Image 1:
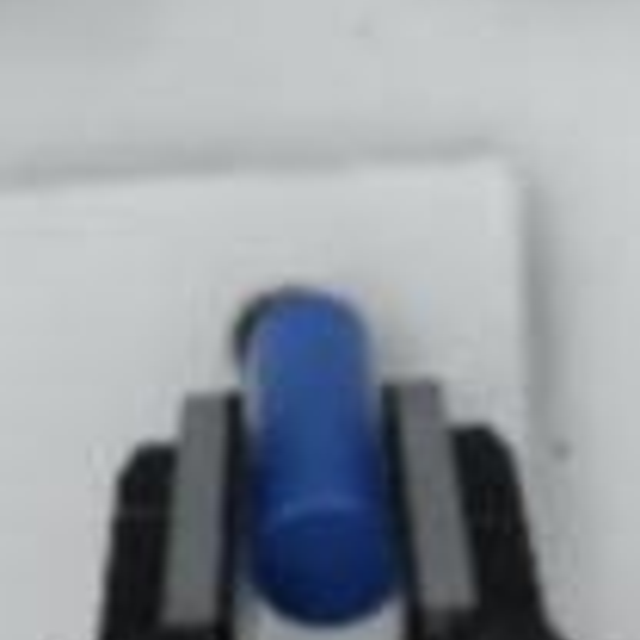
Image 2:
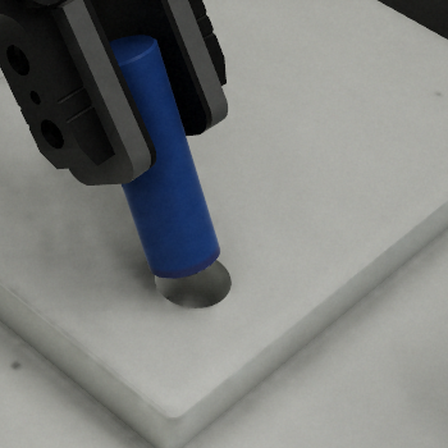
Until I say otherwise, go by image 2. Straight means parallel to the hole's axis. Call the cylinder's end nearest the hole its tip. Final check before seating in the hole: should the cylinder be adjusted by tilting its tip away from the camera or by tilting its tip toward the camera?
It should be adjusted by tilting its tip 16° away from the camera.

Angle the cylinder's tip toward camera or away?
away

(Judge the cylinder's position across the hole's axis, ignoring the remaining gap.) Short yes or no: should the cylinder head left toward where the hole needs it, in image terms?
No

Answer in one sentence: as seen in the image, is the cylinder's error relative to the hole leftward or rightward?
Its error is leftward.

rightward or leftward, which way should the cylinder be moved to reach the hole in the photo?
rightward

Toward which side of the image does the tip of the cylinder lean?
Right

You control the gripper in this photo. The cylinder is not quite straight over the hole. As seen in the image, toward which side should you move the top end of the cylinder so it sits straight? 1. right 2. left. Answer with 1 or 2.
1

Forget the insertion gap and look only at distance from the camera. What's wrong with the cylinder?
Too close to the camera.
